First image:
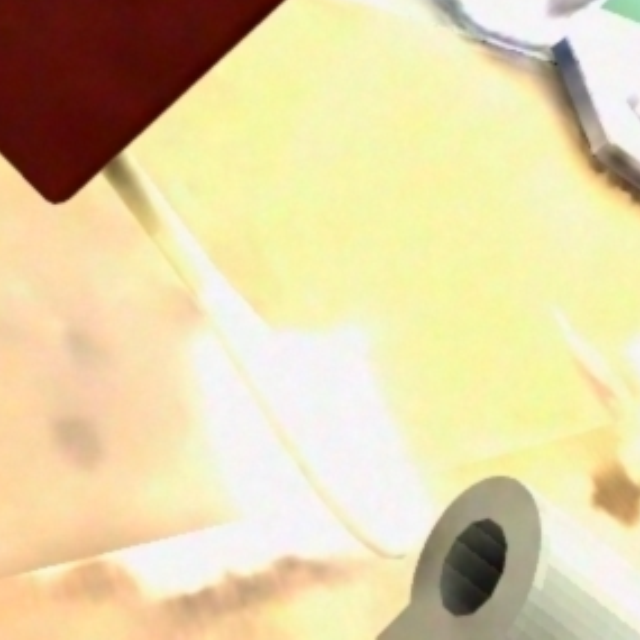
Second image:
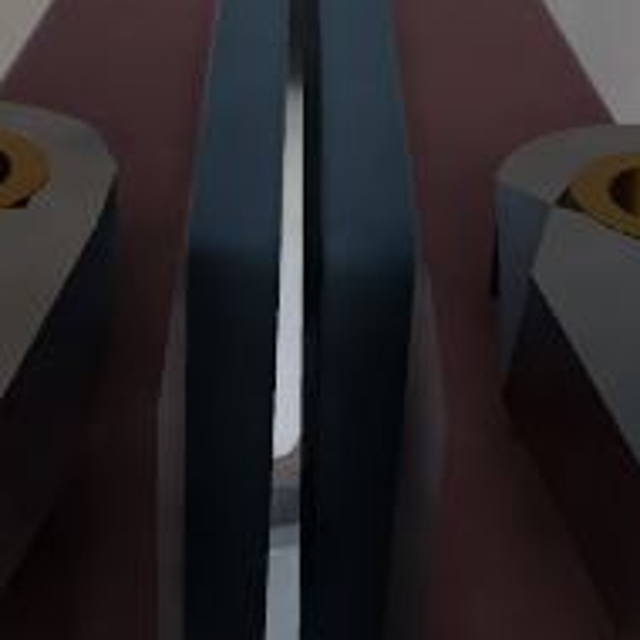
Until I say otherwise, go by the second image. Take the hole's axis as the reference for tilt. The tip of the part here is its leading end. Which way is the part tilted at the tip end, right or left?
Left
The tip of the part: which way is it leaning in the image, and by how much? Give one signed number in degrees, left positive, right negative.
6°
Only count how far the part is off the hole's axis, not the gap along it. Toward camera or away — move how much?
3 mm toward the camera.
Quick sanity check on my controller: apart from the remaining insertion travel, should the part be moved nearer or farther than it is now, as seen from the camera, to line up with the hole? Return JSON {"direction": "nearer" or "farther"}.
{"direction": "nearer"}
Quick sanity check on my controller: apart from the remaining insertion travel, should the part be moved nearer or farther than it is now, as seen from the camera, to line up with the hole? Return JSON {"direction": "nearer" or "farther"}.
{"direction": "nearer"}
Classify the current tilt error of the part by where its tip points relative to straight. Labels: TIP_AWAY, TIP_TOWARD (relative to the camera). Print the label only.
TIP_AWAY
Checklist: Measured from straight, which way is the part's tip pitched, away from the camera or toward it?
The tip is pitched 14° away from the camera.
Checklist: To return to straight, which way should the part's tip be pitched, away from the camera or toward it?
The tip should be pitched 14° toward the camera.
